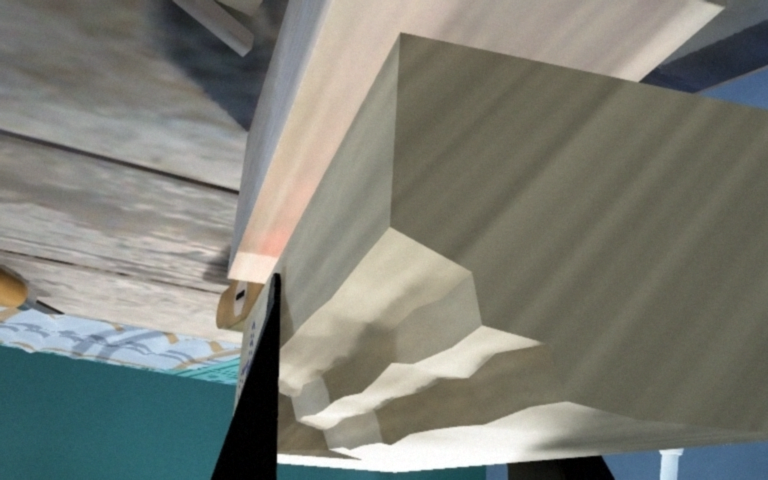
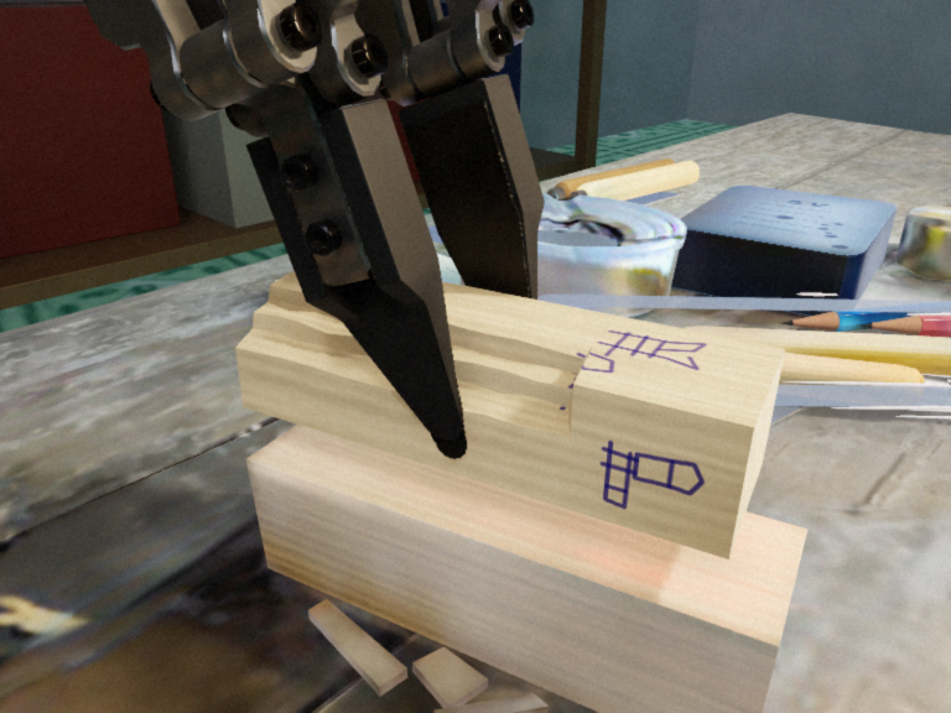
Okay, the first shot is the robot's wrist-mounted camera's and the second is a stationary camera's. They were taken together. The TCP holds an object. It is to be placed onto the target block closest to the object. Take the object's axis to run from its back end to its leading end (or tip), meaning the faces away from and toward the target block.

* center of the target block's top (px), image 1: (377, 198)
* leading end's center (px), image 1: (401, 260)
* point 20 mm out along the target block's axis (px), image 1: (366, 341)
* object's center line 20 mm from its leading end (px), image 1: (392, 418)
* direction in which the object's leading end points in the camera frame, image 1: [0.06, -0.95, 0.32]
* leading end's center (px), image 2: (487, 434)
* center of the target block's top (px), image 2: (507, 491)
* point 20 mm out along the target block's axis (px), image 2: (509, 403)
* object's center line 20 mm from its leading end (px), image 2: (488, 342)
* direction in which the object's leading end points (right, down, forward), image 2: [-0.01, 0.90, 0.44]
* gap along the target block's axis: 10.2 mm
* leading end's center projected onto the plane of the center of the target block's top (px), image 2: (487, 476)
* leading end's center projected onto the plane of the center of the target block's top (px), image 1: (406, 187)
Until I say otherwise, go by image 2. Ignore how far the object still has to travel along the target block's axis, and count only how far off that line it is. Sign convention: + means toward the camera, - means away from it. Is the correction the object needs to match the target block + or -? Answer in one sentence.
The correction is +.
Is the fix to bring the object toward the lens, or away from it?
Toward the lens, 4.7 mm.
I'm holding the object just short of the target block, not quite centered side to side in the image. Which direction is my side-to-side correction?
Rightward.
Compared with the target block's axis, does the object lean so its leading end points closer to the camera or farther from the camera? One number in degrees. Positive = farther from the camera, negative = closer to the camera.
0
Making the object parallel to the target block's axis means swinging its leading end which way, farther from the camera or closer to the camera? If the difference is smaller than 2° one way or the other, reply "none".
none
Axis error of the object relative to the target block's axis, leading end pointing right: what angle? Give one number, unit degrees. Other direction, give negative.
0
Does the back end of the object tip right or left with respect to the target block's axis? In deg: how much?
0°
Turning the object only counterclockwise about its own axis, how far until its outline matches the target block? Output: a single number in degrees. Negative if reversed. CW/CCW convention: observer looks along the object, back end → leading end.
0
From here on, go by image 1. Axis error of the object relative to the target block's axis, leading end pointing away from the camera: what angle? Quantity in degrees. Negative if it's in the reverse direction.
0
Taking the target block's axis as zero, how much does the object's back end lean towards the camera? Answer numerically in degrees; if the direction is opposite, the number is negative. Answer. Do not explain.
0
